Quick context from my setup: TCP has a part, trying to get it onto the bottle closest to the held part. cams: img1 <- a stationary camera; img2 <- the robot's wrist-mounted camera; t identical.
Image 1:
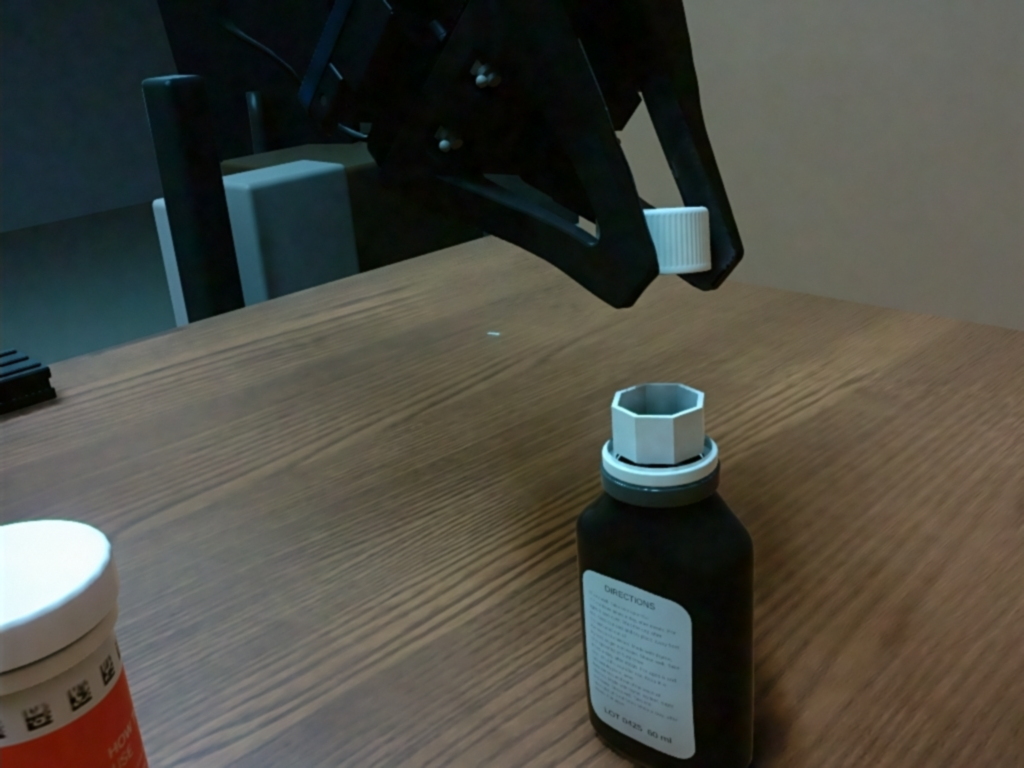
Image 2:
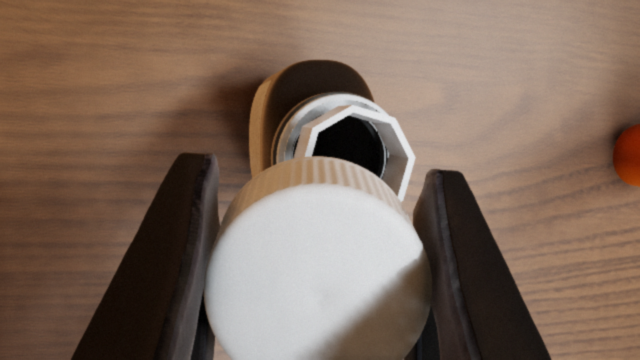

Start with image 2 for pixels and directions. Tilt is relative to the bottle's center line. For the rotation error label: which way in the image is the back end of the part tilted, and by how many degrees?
Left, 10°

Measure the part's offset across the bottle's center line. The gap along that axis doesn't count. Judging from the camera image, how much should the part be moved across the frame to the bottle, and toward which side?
14.5 mm toward the right

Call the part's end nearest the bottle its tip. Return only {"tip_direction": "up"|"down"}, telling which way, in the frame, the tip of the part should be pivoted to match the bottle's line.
{"tip_direction": "down"}

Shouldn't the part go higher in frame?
Yes

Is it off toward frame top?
No

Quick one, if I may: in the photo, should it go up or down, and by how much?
Up, 10.3 mm
